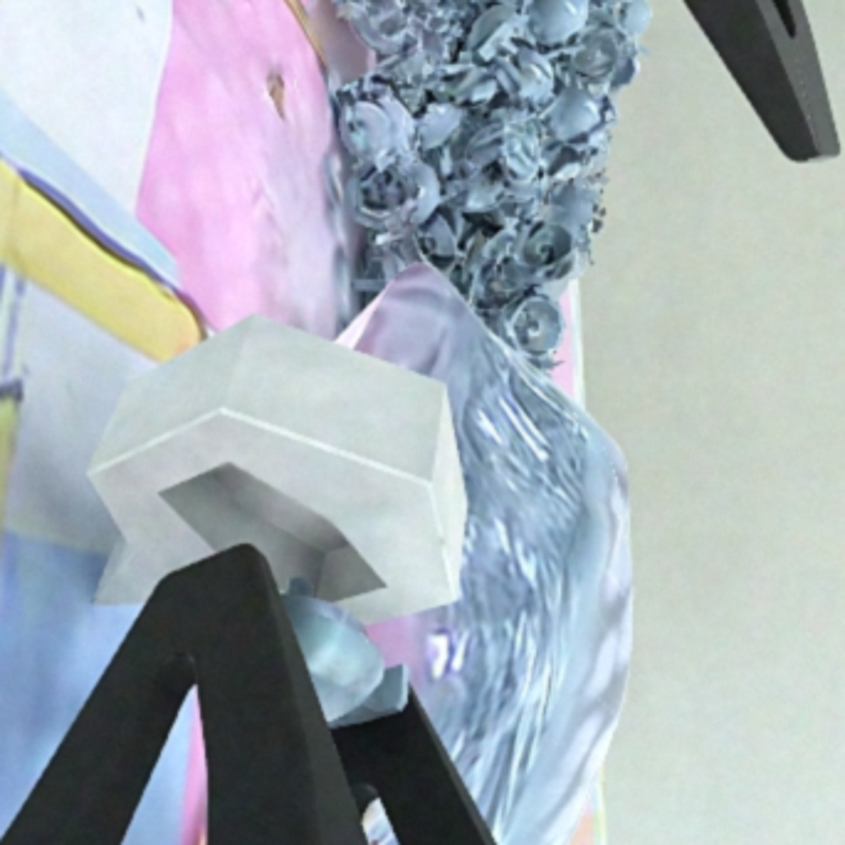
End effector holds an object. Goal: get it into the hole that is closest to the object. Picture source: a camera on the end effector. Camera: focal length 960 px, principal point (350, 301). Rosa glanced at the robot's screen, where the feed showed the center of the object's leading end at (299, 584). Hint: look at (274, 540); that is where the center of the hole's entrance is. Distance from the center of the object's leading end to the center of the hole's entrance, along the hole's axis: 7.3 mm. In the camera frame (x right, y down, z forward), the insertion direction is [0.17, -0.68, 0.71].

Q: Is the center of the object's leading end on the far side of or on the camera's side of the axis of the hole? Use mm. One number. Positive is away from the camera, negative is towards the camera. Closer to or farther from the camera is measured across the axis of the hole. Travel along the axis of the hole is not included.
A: -3
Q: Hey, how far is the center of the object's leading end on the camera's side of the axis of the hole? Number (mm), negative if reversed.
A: 3
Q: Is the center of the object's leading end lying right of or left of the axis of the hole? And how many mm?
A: Right, 5 mm
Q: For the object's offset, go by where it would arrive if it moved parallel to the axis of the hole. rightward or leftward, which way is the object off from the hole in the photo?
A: rightward
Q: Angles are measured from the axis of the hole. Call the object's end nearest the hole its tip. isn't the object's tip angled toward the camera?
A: no
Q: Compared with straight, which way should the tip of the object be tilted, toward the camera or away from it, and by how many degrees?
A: Toward the camera, 2°
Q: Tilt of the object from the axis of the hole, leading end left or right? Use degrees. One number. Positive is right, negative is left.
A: -5
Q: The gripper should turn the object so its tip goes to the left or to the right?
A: So the tip goes to the right.
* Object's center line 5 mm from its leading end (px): (295, 616)
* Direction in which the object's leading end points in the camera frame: [0.08, -0.67, 0.74]
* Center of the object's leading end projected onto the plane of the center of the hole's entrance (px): (310, 539)
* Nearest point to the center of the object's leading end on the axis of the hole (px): (262, 584)
